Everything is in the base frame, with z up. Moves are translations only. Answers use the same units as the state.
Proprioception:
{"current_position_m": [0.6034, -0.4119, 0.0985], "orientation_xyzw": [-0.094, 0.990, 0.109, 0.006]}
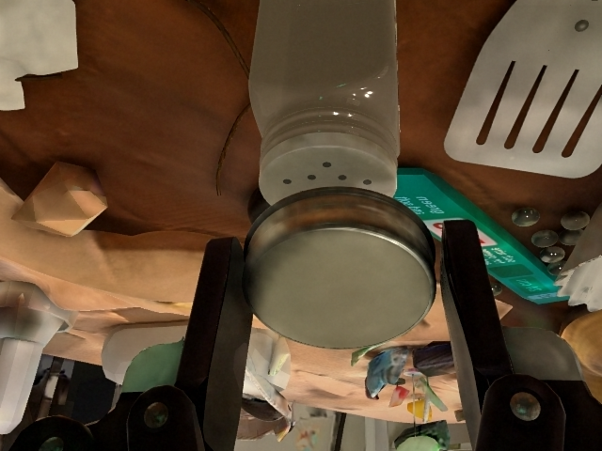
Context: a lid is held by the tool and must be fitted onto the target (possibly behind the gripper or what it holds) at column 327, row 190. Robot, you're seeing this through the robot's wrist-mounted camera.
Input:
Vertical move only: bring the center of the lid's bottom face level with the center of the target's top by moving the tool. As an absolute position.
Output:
[0.6034, -0.4119, 0.0705]

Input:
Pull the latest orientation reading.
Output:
[-0.094, 0.990, 0.109, 0.006]
